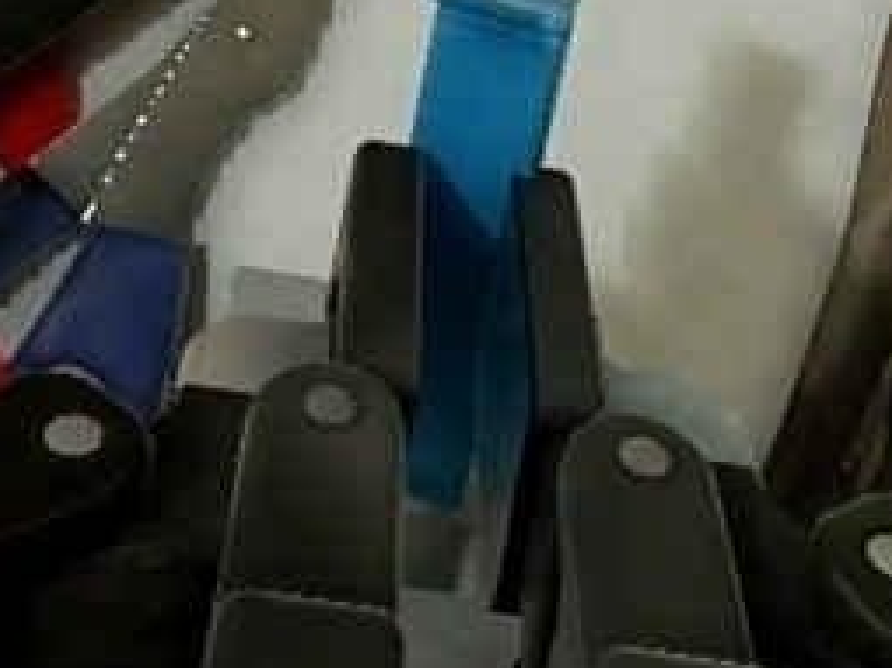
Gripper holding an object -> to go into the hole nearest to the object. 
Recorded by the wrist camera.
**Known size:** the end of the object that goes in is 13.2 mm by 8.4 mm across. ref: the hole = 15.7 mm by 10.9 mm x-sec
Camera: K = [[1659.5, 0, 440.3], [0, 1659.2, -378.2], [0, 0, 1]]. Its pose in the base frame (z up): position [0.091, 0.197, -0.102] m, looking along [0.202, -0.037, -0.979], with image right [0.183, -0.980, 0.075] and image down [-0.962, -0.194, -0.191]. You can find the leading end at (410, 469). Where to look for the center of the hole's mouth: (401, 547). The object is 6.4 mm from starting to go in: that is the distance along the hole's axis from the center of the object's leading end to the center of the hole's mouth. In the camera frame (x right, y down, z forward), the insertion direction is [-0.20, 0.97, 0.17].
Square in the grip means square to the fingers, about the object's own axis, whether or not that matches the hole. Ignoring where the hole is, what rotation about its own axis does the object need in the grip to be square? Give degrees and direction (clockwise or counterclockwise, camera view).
14° counterclockwise
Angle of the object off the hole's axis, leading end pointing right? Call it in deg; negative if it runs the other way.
0
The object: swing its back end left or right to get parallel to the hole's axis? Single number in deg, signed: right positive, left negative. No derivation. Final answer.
0
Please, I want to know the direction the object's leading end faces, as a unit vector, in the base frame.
[-0.91, -0.02, -0.42]
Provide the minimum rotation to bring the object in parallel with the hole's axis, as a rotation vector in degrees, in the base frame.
[0, 3, -1]
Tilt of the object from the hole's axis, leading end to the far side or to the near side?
Far side
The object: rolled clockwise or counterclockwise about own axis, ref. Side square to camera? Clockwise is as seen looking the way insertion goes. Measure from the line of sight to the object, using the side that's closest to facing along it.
Clockwise
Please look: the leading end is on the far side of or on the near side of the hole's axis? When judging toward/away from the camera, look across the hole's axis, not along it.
Far side
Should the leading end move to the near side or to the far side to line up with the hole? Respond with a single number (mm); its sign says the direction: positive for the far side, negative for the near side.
-3.5
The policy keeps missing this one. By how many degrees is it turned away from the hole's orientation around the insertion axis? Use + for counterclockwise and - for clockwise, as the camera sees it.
-14°
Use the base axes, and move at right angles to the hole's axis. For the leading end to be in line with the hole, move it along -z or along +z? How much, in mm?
3.4 mm +z
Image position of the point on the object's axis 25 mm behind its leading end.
(452, 266)
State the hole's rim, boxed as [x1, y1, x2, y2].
[326, 499, 476, 597]
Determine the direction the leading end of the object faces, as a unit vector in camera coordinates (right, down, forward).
[-0.18, 0.96, 0.22]
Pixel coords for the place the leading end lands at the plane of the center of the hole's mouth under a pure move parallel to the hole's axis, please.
(398, 522)
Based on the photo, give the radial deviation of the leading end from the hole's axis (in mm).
3.7
